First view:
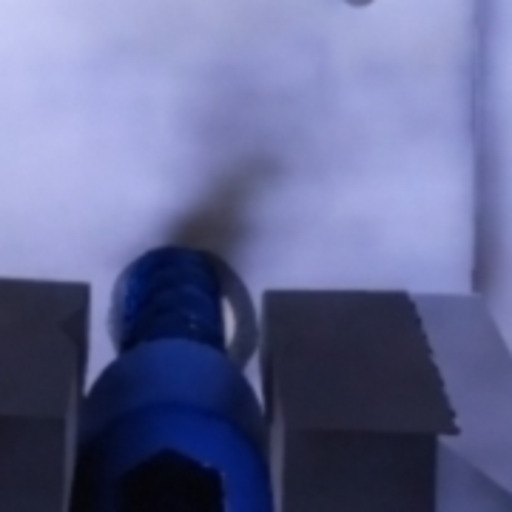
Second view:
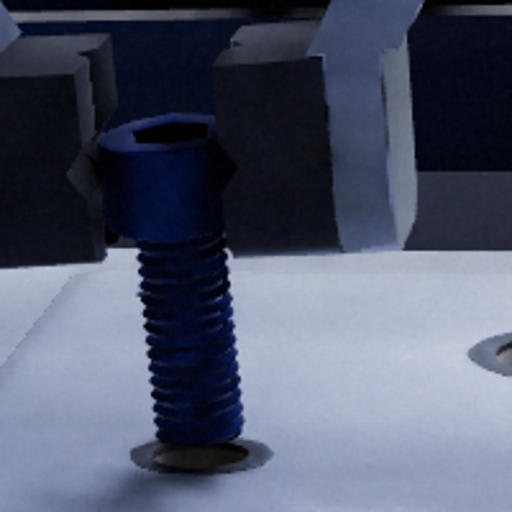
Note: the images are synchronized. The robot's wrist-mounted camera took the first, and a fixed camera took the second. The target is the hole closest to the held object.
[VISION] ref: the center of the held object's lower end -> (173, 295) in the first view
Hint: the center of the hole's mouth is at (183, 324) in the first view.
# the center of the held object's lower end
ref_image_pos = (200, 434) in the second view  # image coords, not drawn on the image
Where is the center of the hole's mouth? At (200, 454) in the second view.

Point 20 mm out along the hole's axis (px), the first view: (165, 492)
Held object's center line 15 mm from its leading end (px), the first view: (172, 394)
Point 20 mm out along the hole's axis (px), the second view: (194, 238)
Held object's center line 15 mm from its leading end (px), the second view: (183, 274)
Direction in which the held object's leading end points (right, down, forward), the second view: [0.12, 0.94, 0.33]
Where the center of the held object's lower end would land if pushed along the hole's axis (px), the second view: (201, 466)
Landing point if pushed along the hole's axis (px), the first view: (176, 276)

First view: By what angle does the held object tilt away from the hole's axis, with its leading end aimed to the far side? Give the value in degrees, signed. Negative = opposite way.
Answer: 5

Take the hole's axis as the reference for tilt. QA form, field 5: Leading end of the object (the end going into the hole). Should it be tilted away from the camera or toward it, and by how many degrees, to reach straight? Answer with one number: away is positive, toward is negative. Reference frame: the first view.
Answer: -5°

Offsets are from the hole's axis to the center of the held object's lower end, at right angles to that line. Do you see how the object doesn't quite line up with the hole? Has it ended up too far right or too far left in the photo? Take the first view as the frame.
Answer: It's ended up too far left.

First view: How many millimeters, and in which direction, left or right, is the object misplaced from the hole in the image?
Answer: 1.1 mm, left

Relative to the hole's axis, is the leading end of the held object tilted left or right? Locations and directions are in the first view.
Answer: Left

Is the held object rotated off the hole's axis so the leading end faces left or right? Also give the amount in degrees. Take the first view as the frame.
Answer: 3 deg left

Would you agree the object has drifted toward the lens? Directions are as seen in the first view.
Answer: Yes
